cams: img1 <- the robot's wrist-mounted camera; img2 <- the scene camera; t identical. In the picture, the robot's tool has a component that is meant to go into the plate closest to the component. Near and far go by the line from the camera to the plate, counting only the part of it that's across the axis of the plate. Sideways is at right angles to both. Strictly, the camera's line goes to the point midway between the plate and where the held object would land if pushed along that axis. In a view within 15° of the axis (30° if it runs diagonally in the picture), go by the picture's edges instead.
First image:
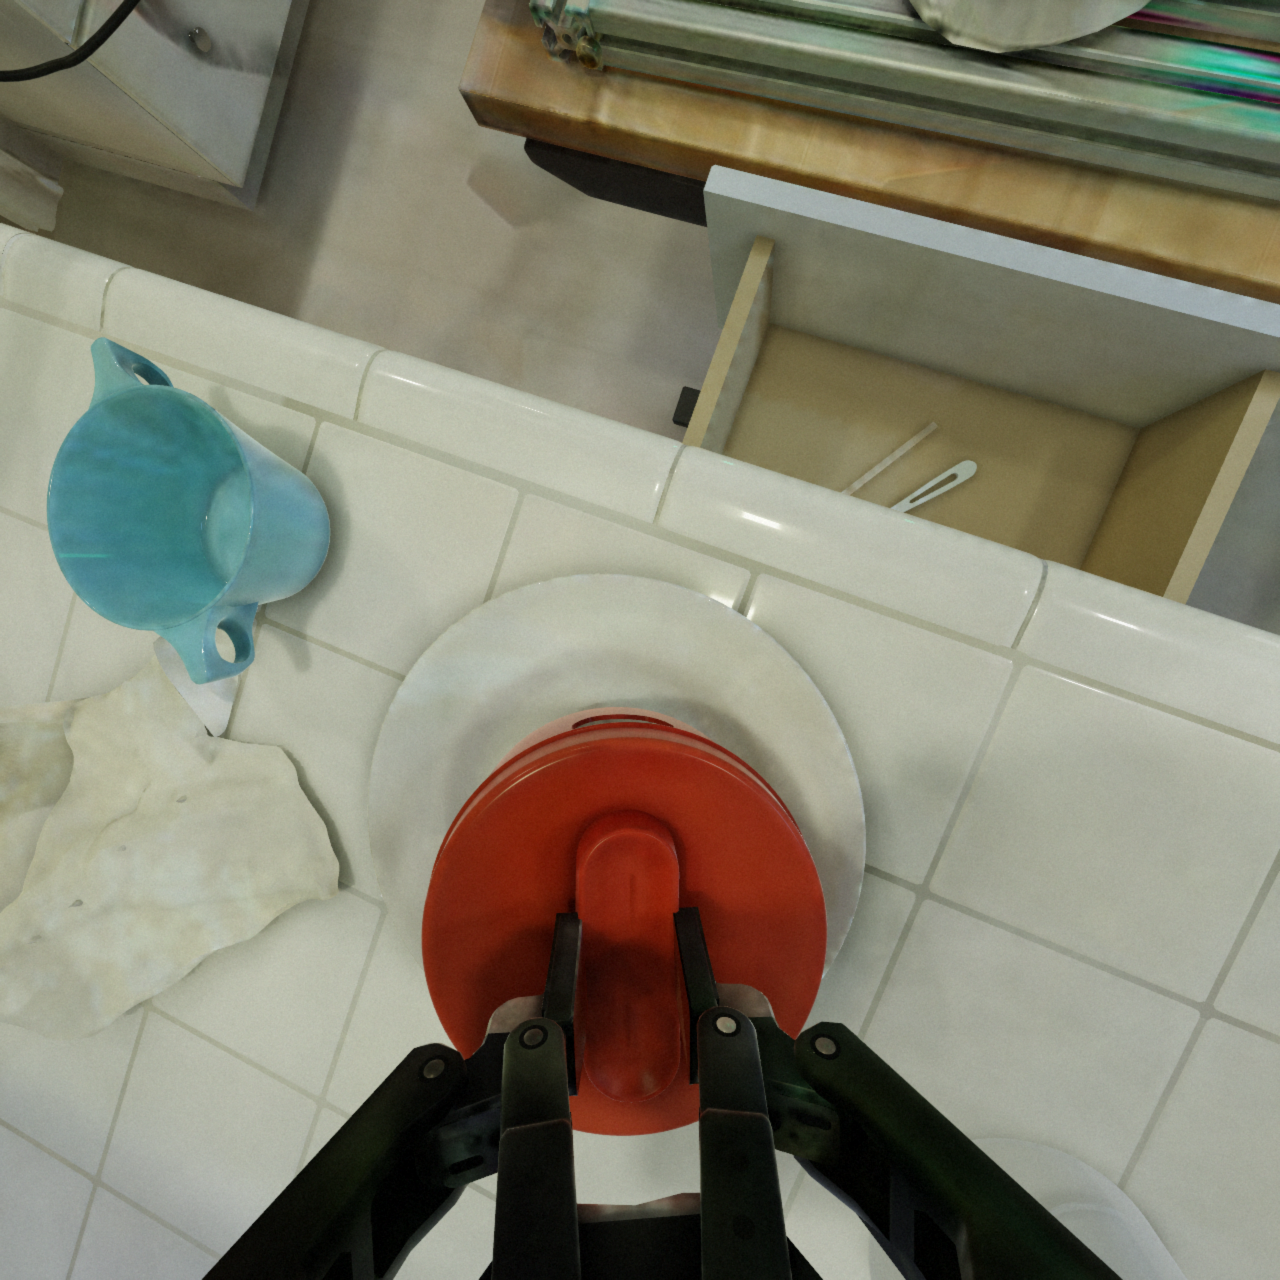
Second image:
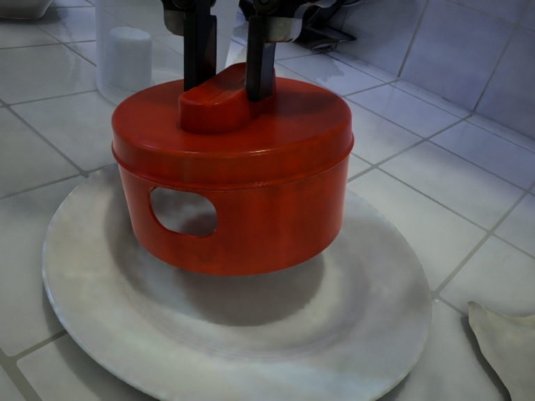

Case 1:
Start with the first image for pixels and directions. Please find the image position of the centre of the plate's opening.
(603, 827)
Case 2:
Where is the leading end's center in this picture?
(618, 858)
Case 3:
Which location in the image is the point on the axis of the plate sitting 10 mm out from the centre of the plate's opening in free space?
(597, 835)
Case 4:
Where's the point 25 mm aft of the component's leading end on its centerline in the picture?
(621, 887)
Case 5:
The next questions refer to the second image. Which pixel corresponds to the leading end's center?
(239, 210)
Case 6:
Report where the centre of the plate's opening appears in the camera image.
(245, 242)
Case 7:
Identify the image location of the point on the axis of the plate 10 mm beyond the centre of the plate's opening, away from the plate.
(248, 228)
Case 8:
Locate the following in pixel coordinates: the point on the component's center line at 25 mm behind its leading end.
(237, 170)
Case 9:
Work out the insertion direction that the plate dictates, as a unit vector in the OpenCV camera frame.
[-0.22, 0.80, 0.56]
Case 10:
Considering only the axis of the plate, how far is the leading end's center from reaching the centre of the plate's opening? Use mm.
14.5 mm
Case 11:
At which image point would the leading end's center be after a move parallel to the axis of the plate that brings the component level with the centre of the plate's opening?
(234, 229)
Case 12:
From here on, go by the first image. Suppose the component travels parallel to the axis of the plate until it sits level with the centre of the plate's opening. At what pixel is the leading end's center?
(626, 845)
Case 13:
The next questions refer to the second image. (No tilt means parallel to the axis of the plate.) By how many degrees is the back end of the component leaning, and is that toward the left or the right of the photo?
14°, toward the left.
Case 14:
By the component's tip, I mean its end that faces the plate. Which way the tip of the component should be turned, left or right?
It should be turned to the left.
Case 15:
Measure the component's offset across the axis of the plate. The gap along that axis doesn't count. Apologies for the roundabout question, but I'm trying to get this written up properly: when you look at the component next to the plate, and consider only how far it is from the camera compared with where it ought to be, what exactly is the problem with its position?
It's too far from the camera
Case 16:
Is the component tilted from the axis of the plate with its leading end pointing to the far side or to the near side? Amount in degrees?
4° to the near side
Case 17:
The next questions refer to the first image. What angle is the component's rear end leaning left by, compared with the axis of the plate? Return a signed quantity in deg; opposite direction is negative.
-12
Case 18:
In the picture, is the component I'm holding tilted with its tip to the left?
Yes
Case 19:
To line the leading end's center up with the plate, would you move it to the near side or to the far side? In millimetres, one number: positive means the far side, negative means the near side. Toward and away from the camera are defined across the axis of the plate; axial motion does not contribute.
-0.9
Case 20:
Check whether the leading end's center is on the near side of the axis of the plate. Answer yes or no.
No
